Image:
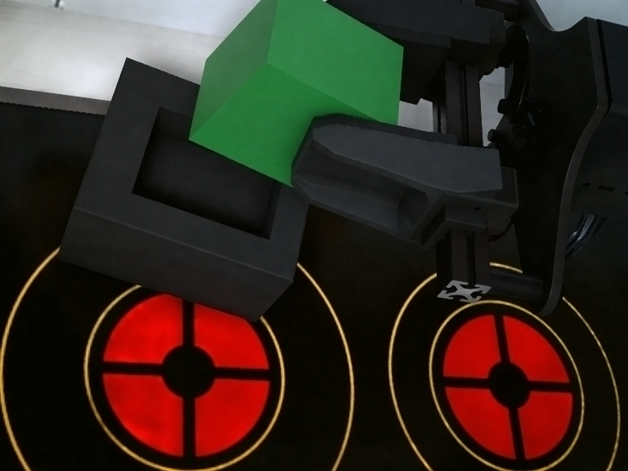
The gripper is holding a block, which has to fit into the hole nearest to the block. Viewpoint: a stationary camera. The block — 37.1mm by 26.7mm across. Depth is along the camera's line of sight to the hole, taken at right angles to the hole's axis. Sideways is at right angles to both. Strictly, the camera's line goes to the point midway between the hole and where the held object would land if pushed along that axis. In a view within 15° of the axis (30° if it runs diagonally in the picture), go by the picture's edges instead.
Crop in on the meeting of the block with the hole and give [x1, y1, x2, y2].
[70, 0, 420, 350]
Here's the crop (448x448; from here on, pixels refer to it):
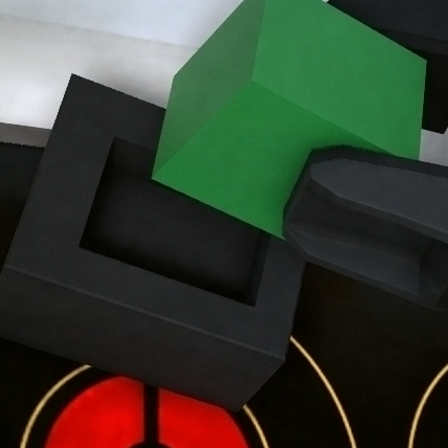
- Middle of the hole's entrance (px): (183, 220)
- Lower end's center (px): (239, 163)
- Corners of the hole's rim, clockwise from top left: (114, 135), (279, 197), (254, 307), (78, 246)
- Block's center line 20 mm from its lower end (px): (291, 117)
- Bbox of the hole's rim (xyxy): [78, 135, 279, 307]
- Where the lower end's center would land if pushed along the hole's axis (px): (207, 215)
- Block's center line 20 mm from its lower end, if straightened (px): (271, 111)
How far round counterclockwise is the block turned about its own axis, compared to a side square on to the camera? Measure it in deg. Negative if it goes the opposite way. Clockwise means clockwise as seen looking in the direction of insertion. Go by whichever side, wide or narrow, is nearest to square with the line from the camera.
30
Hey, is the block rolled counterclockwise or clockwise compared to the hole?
Counterclockwise
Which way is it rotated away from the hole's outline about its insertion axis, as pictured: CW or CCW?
CCW
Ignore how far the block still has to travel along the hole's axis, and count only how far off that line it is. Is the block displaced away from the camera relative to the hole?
Yes
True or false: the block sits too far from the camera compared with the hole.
True
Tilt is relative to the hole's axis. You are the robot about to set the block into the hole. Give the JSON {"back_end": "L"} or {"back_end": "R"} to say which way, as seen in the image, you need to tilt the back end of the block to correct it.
{"back_end": "L"}
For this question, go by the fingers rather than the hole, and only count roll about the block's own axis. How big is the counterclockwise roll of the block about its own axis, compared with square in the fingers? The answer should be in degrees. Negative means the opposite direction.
-4
